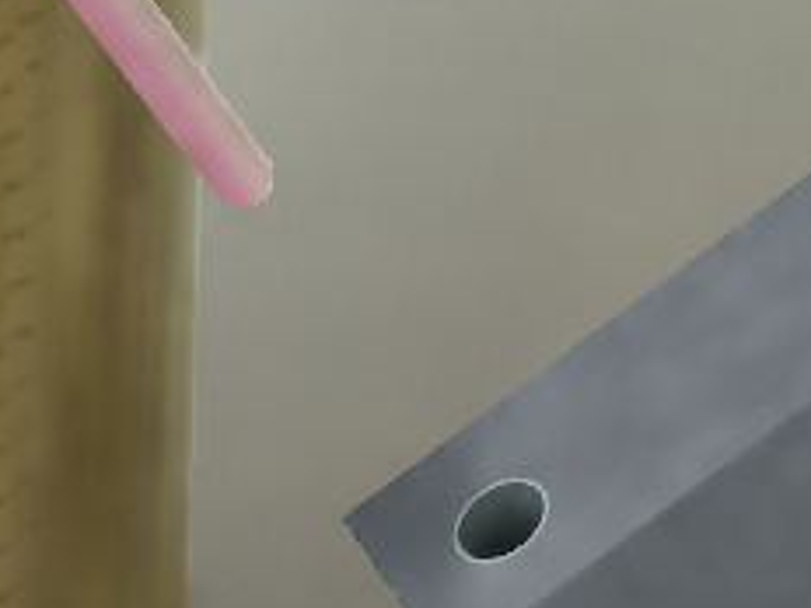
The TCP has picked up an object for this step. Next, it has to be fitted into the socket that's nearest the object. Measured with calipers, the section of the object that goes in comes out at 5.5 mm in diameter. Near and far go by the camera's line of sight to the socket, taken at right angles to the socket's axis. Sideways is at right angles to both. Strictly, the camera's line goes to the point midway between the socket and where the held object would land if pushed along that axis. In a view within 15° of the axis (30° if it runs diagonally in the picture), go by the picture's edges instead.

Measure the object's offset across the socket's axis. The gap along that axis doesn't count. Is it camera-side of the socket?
No.

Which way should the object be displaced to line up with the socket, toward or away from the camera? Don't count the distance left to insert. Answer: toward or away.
toward
